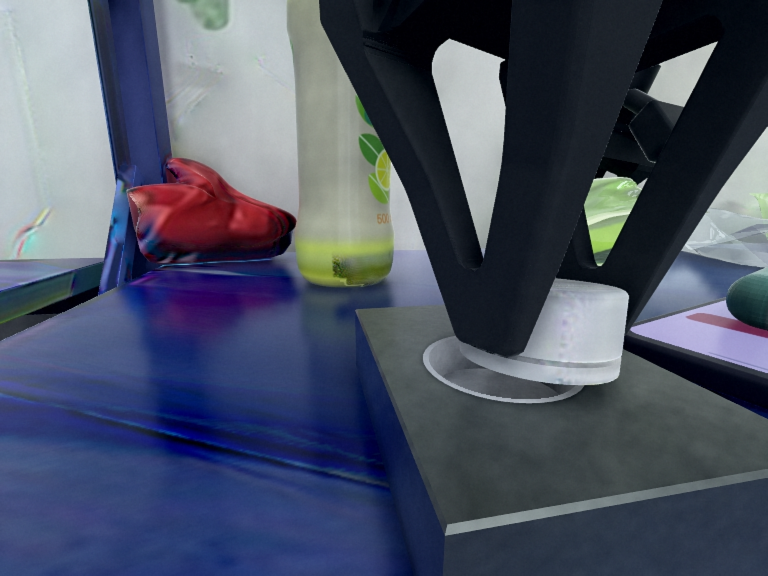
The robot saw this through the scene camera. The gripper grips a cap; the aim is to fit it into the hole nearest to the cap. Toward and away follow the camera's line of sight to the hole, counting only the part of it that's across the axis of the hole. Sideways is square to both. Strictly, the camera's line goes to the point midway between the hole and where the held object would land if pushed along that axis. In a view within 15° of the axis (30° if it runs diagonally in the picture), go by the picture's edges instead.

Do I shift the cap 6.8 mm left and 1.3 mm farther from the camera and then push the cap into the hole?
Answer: Not yet. Swing the cap's back end 7.0° closer to the camera, pivoting on its bottom. Then make that move, and slide it straight in.
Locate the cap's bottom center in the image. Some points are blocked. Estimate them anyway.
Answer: x=533, y=356
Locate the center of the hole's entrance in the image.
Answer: x=499, y=361
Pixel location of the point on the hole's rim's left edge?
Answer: x=430, y=350
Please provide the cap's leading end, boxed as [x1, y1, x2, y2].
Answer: [459, 336, 619, 384]
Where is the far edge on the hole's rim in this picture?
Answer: x=504, y=337
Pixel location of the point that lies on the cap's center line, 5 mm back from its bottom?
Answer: x=536, y=333
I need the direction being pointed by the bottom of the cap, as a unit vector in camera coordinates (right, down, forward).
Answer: [-0.05, 0.99, 0.13]
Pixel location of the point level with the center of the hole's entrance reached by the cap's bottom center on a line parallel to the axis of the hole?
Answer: x=532, y=369
